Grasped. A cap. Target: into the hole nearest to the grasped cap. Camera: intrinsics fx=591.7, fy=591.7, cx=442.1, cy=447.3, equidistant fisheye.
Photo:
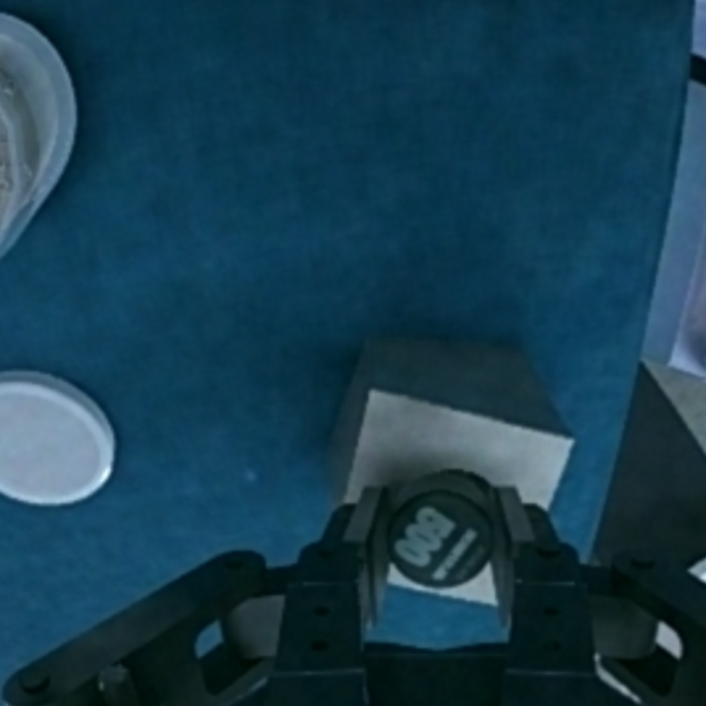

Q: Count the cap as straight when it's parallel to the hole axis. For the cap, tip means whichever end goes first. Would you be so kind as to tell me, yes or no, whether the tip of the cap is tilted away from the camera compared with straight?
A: Yes
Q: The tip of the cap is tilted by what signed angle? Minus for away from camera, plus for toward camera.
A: -6°
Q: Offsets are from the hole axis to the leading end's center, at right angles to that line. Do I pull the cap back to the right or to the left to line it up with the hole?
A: right
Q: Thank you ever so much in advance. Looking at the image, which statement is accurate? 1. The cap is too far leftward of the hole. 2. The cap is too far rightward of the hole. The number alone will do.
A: 1
